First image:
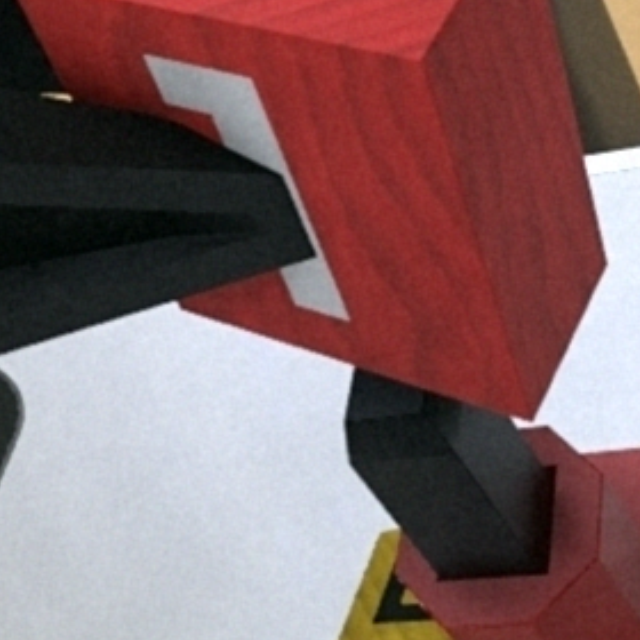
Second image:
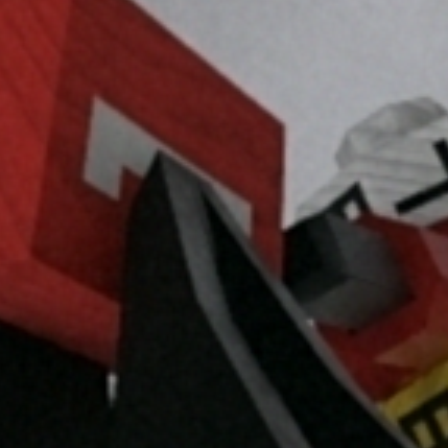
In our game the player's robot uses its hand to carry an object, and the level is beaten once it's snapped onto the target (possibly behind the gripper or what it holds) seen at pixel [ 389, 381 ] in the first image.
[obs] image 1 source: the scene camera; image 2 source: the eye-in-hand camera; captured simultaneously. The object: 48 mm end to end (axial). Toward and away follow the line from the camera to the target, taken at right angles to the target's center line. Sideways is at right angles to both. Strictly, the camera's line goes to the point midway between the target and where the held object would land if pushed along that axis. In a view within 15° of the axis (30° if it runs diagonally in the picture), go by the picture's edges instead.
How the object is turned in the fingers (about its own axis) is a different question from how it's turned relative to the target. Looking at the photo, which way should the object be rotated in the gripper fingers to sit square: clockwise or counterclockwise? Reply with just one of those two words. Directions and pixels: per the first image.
counterclockwise

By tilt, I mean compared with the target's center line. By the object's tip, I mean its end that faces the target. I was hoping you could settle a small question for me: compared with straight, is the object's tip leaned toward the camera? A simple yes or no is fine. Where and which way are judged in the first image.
No

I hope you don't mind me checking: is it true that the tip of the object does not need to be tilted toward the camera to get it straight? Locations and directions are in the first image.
No

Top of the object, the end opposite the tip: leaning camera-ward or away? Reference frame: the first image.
Camera-ward

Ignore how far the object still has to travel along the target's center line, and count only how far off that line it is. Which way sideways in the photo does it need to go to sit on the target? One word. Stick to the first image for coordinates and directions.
left

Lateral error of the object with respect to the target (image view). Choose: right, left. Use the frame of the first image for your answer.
Right

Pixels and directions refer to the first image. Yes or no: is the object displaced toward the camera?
No

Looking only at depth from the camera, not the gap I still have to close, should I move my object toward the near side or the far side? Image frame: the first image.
Toward the near side.

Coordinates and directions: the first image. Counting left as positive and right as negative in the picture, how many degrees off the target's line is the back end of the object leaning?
-9°

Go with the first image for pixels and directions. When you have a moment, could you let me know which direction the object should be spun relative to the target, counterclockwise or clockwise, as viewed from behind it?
Counterclockwise

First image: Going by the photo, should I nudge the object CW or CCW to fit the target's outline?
Nudge it 14° CCW.
